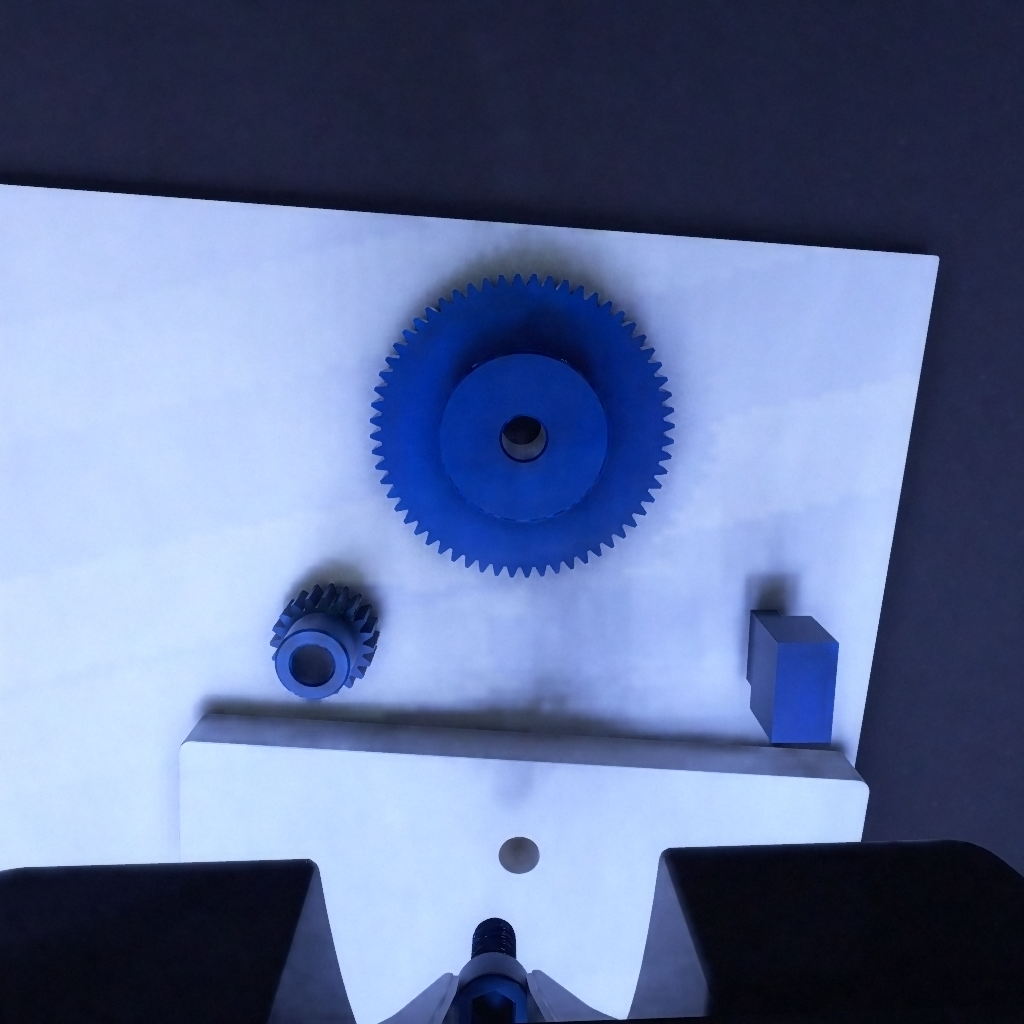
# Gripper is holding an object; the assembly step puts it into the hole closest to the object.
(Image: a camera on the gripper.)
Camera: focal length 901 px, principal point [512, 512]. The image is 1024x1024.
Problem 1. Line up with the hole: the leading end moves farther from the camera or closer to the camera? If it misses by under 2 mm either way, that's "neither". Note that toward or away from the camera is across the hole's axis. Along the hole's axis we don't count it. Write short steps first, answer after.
Leading end at [494, 938], hole at [519, 855]
Gap along the axis ≈ 31.2 mm
Pushed straight in, it lands at [495, 842]
Its miss has a component of 13.4 px closer to the camera
Scale that way ≈ 4.05 px/mm
Offset = 13.4 / 4.05 = 3.3 mm
Answer: farther
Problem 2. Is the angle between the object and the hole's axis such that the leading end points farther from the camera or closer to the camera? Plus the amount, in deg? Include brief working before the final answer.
If it were straight, the object would be seen about 38° from end-on
It's seen about 22° from end-on
Its back end leans 38 - 22 = 16° closer to the camera, so its leading end points farther from the camera
Answer: farther, 16°
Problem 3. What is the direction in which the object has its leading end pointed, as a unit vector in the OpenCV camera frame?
[-0.01, 0.05, 1.00]
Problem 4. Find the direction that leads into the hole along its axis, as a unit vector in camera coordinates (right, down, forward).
[-0.01, -0.21, 0.98]
